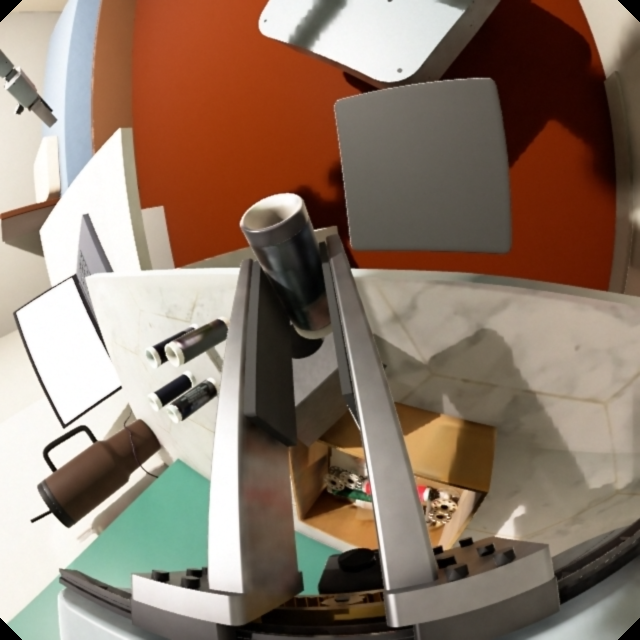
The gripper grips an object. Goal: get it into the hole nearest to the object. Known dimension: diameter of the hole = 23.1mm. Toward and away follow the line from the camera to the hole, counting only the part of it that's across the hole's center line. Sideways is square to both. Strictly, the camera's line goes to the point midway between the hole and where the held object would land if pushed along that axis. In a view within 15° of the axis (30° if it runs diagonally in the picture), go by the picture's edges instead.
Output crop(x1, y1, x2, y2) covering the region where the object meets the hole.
crop(200, 150, 490, 440)
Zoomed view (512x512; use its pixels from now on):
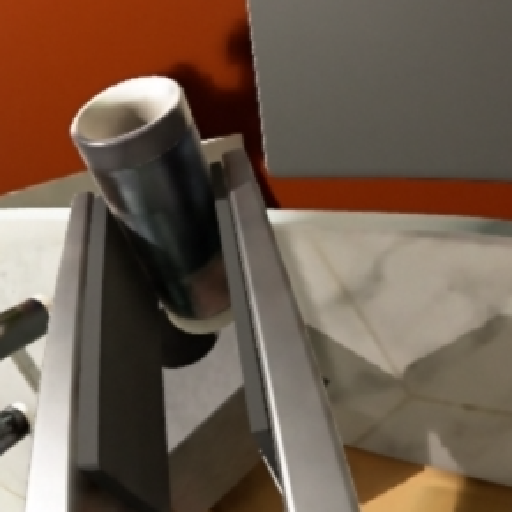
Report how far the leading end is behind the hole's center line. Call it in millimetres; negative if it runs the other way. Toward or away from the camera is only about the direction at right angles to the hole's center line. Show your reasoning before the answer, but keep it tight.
Leading end at (208, 298), hole at (179, 332)
Gap along the axis ≈ 22.7 mm
Pushed straight in, it lands at (230, 352)
Its miss has a component of 40.2 px toward the viewer
Scale that way ≈ 2.97 px/mm
Offset = 40.2 / 2.97 = 13.5 mm
Answer: -13.5
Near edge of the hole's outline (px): (193, 363)
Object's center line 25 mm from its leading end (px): (174, 221)
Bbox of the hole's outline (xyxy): [140, 299, 220, 368]
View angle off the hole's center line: 40 deg
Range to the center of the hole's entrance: 14.6 cm
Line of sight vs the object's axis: 40 deg
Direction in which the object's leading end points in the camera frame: [0.25, 0.59, 0.77]
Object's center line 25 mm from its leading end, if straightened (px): (174, 219)
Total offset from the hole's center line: 16.8 mm
